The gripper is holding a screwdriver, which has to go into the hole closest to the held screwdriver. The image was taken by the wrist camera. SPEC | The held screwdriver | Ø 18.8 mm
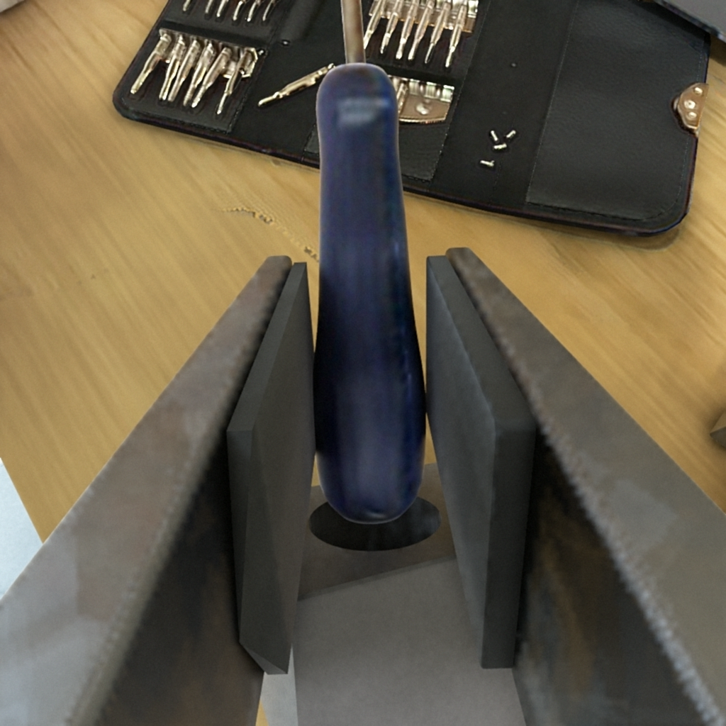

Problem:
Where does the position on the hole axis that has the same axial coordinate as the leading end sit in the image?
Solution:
[374, 511]
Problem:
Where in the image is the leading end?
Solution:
[373, 515]
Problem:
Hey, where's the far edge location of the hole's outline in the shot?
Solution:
[373, 490]
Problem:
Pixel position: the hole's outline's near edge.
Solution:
[376, 551]
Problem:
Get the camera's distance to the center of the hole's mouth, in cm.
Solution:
10.1 cm
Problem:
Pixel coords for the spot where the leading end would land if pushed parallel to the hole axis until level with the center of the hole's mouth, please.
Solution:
[373, 522]
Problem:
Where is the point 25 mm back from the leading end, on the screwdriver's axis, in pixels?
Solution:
[364, 368]
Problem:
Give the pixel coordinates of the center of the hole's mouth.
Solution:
[374, 517]
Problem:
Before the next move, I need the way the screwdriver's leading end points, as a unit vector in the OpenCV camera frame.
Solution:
[0.06, 0.99, 0.11]
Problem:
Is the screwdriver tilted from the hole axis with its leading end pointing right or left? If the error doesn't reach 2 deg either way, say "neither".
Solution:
neither
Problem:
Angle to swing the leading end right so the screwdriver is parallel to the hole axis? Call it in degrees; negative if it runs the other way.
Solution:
-1
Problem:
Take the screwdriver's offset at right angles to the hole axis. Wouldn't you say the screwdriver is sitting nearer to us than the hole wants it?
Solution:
Yes
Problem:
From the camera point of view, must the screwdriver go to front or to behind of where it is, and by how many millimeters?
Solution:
To behind, 1.8 mm
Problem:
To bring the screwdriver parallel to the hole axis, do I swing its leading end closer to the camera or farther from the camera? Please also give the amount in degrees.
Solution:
4 deg farther
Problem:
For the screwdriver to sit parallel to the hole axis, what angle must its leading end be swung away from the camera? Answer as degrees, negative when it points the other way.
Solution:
4
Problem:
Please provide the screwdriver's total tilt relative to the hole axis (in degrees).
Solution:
4
